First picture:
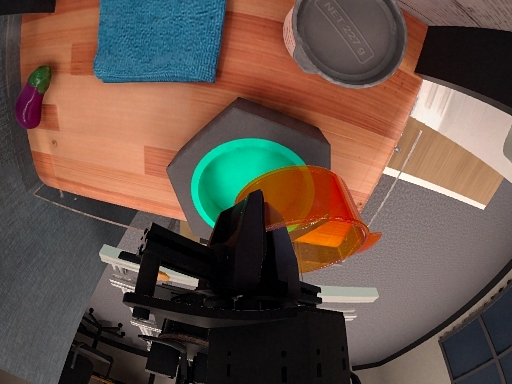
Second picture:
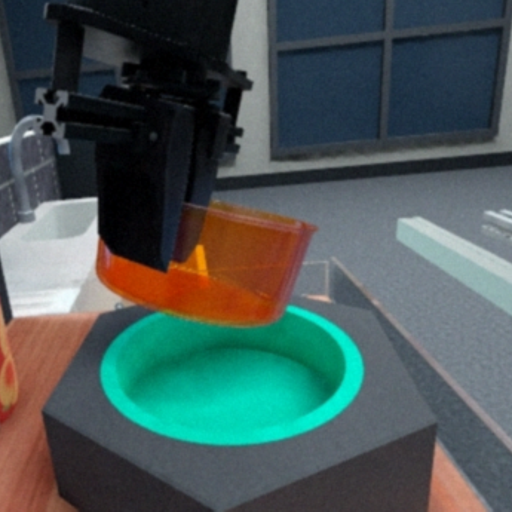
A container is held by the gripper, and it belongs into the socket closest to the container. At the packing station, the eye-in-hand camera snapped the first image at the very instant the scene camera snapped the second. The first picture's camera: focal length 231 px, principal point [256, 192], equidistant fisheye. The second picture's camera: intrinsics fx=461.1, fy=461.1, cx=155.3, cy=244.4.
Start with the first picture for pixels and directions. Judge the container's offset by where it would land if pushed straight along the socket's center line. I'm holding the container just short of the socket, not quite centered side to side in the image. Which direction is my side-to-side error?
Rightward.
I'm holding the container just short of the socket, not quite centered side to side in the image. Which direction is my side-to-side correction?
Leftward.
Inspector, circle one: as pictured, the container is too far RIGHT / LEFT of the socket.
Right
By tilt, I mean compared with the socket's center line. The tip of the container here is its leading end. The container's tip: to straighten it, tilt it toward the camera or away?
Away, by 19°.
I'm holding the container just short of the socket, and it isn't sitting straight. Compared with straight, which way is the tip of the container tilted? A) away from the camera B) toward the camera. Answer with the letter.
B
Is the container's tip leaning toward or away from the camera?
It's leaning toward the camera.
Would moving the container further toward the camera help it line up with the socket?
No
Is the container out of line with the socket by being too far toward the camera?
Yes
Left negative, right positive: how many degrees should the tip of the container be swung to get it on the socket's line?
4°
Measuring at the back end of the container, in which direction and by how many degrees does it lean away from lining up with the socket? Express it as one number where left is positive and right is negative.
-4°
